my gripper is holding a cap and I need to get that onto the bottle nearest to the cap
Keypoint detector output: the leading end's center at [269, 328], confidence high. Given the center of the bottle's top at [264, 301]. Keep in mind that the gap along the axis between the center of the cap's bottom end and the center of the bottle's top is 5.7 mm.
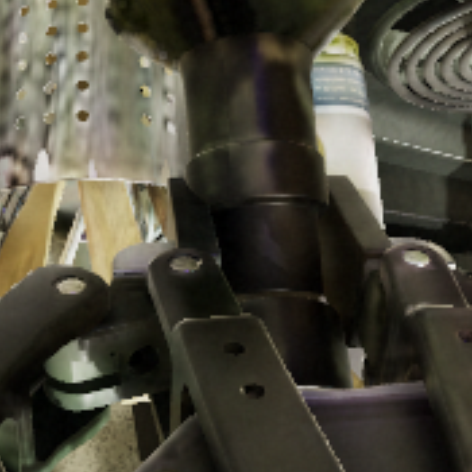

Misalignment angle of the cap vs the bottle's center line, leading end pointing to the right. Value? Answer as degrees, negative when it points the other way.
-2.6

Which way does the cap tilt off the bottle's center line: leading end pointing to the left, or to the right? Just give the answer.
left

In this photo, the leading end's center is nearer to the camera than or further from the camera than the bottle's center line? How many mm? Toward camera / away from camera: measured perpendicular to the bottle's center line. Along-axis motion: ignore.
Unclear from this view: somewhere between 7 mm nearer and 9 mm further. I'd look again from closer, or from another side.

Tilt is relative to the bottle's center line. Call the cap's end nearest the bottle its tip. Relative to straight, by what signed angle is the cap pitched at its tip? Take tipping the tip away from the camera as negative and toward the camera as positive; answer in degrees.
-18.6°

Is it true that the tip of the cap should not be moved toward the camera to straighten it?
No

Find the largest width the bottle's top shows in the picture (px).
119 px

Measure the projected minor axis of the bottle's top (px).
18 px

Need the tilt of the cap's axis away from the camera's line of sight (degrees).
64.9°

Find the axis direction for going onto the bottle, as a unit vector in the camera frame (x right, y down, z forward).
[-0.03, -0.95, 0.31]

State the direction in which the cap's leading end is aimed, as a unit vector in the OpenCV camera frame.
[-0.02, -0.80, 0.60]

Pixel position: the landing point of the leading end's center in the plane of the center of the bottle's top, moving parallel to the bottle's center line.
[267, 301]
